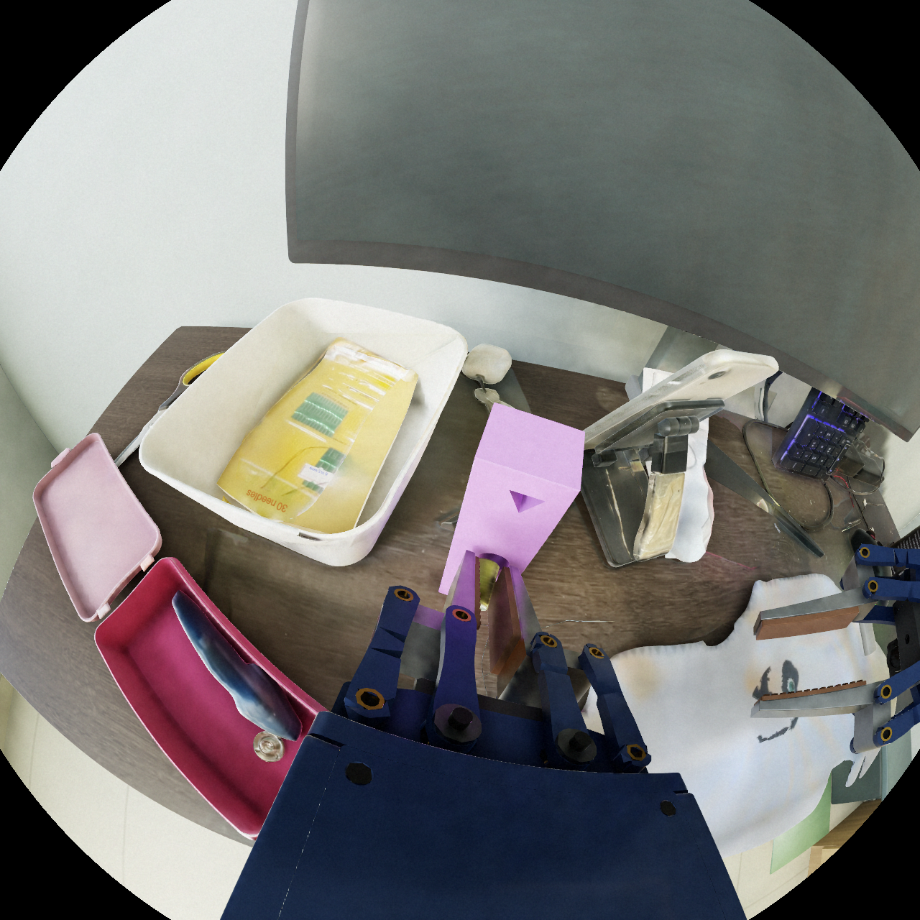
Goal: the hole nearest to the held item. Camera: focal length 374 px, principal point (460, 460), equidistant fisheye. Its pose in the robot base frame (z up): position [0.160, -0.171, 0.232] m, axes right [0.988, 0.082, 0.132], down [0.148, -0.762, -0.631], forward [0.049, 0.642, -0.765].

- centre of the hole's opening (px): (493, 561)
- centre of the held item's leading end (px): (487, 562)
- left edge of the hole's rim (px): (477, 557)
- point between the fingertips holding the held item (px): (484, 581)
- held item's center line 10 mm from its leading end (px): (481, 581)
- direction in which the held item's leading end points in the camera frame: [0.28, -0.79, 0.55]
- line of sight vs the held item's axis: 70°
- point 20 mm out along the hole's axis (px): (483, 598)
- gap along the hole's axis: 2 mm
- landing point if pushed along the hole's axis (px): (487, 559)
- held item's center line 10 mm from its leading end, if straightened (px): (481, 580)

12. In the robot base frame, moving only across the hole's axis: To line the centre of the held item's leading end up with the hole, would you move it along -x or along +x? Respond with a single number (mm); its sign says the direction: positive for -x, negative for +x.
-3

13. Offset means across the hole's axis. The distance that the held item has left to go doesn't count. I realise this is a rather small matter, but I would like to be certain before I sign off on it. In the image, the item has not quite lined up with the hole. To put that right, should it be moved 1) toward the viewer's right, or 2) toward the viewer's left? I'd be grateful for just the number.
1

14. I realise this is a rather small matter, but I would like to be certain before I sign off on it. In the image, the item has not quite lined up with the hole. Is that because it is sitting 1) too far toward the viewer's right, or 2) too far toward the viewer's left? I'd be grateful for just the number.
2

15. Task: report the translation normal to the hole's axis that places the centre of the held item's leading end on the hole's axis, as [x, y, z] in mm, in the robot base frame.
[2.8, -0.6, -0.1]

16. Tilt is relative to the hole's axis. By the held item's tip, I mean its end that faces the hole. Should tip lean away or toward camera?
away

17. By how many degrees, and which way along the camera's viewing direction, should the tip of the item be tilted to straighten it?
7° away from the camera

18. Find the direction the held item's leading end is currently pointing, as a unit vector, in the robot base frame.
[0.19, 0.98, 0.11]

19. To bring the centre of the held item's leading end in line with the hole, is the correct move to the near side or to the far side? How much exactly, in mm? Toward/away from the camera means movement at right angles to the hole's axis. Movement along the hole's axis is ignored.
0 mm

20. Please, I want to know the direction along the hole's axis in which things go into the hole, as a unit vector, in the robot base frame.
[0.20, 0.98, 0.00]
